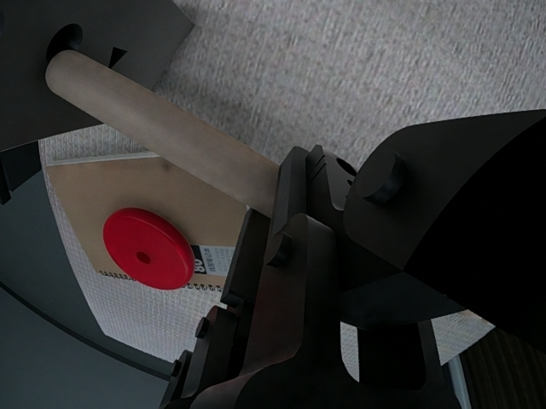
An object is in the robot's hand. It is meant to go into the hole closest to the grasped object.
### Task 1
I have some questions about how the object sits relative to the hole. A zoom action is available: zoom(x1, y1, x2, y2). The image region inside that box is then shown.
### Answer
zoom(0, 0, 180, 180)
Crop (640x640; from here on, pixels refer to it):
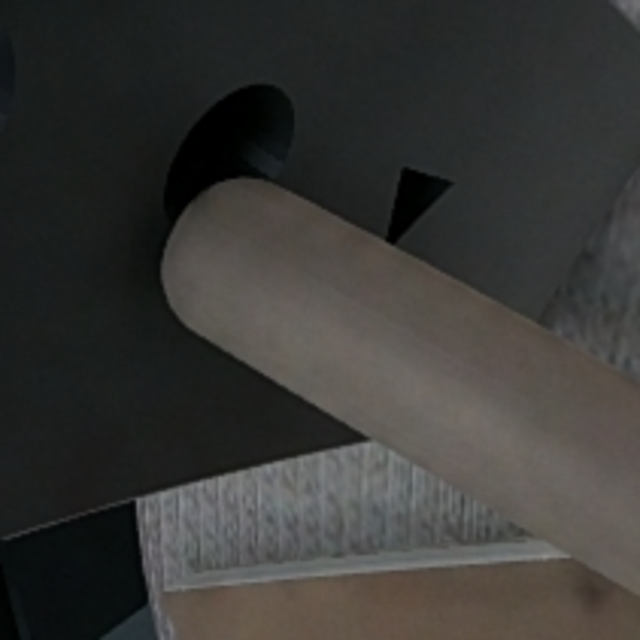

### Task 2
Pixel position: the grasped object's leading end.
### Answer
(201, 238)

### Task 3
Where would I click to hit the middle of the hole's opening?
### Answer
(230, 163)

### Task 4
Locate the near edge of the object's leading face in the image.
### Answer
(166, 217)

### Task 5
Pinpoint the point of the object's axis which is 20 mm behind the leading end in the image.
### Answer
(343, 313)

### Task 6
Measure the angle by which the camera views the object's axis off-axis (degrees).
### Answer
48.9

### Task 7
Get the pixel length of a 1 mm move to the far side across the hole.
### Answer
6.2

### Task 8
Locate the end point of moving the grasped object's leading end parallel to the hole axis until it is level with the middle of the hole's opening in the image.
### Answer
(192, 232)

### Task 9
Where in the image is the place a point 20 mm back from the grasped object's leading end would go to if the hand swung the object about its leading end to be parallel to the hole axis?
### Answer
(333, 334)

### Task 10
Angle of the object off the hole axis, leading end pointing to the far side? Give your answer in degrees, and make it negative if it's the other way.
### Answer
1.1

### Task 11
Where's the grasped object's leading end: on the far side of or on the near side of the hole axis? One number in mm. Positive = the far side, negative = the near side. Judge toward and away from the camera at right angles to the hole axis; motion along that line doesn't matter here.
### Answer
1.2

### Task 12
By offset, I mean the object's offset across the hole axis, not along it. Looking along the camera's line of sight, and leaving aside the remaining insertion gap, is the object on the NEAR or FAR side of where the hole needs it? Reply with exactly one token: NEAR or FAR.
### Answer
FAR

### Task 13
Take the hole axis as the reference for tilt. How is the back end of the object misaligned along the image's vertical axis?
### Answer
Tilted up

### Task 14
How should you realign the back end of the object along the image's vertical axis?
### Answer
Tilt it down
